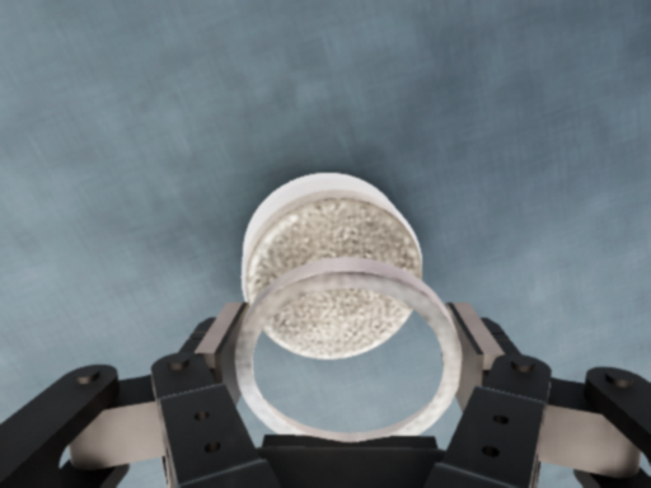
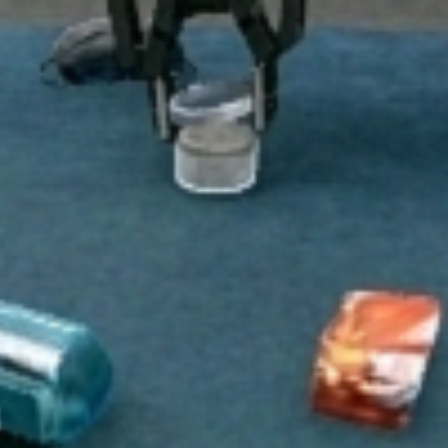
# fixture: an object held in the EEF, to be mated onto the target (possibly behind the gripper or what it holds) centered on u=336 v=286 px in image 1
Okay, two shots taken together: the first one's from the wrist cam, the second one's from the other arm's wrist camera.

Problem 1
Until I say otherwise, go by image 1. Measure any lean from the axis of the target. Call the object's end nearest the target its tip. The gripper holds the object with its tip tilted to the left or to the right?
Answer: The tip is tilted to the right.
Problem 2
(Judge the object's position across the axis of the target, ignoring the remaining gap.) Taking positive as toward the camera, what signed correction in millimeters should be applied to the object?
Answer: +12.3 mm
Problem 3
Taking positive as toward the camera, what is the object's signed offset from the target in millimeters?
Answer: -12.3 mm
